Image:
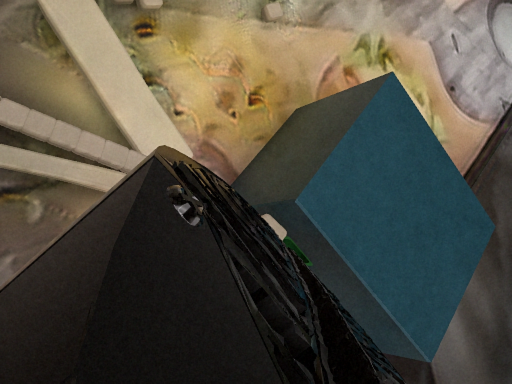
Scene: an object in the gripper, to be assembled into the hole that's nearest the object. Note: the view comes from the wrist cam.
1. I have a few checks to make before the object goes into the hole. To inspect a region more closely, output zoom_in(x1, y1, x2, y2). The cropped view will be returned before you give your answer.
zoom_in(210, 150, 360, 300)
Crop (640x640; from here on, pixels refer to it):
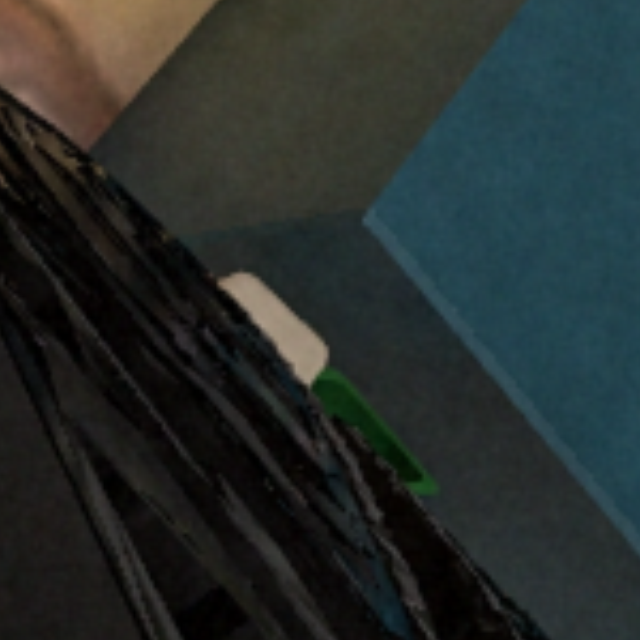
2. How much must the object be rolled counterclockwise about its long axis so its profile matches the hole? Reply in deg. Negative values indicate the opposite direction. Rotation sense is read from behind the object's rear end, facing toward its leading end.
-11
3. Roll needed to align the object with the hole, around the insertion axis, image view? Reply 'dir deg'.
cw 11
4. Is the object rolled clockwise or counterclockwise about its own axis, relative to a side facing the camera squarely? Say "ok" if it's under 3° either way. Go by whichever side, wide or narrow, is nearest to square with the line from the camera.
Clockwise
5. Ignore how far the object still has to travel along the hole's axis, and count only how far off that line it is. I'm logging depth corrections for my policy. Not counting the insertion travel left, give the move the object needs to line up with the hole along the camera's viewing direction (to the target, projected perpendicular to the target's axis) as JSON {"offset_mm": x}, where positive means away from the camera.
{"offset_mm": 8.2}
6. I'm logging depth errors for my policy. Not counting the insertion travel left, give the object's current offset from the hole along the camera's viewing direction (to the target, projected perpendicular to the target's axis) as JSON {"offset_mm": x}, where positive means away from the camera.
{"offset_mm": -8.2}
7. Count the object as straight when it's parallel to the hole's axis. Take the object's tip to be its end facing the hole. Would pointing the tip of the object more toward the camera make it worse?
Yes
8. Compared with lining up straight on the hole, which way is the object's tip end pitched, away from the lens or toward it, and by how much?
Toward the lens, 3°
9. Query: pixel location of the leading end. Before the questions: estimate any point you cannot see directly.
[278, 312]
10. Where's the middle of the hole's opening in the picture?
[359, 431]
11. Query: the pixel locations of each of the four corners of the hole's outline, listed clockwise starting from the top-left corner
[290, 381], [340, 379], [428, 482], [377, 481]
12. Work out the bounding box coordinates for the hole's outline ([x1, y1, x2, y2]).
[290, 379, 428, 482]
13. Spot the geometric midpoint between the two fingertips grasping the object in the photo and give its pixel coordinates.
[185, 406]
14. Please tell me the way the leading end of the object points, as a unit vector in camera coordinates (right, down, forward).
[0.59, -0.70, 0.41]
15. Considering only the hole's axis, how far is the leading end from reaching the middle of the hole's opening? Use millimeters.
1.2 mm
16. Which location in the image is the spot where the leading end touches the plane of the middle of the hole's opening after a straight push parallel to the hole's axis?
[291, 295]
